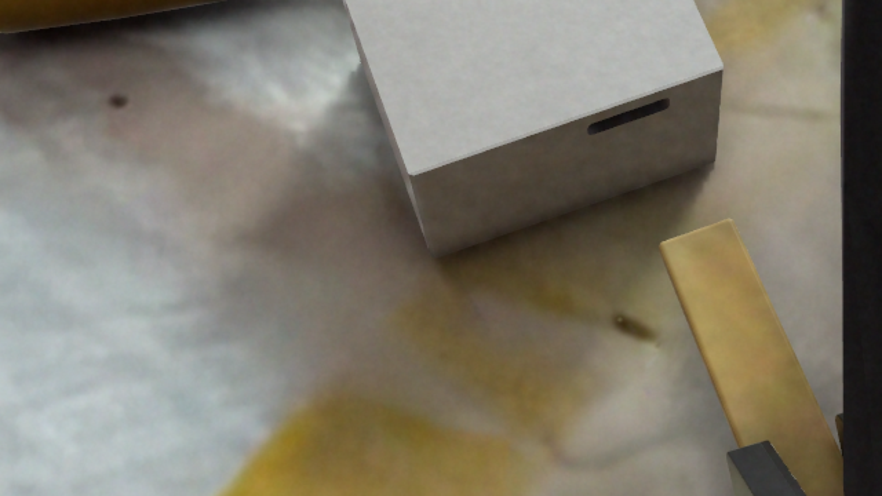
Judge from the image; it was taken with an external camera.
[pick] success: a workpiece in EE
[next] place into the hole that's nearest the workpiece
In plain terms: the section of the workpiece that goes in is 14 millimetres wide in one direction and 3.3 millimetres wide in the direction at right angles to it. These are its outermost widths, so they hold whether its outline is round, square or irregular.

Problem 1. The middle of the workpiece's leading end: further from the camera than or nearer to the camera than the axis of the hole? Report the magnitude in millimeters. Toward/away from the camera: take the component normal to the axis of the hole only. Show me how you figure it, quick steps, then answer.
Leading end at (694, 232), hole at (628, 116)
Gap along the axis ≈ 22.0 mm
Pushed straight in, it lands at (647, 123)
Its miss has a component of 13.5 px further from the camera
Scale that way ≈ 2.55 px/mm
Offset = 13.5 / 2.55 = 5.3 mm
Answer: 5.3 mm further
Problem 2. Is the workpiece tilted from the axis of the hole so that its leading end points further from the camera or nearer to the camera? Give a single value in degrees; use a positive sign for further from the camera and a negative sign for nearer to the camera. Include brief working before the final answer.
Leading end at (694, 232)
30 mm back along its center line: (762, 388)
If it were straight, that would be at (763, 391)
The difference has a component of 3.5 px nearer to the camera
At about 1.78 px/mm, that's 3.5 / 1.78 = 2.0 mm
Its rear end leans asin(2.0 / 30) = 4° that way, so its leading end points further from the camera
Answer: 4
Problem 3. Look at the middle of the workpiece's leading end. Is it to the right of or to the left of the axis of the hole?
Right
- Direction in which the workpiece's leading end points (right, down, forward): [-0.29, -0.83, 0.47]
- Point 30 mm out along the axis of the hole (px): (694, 268)
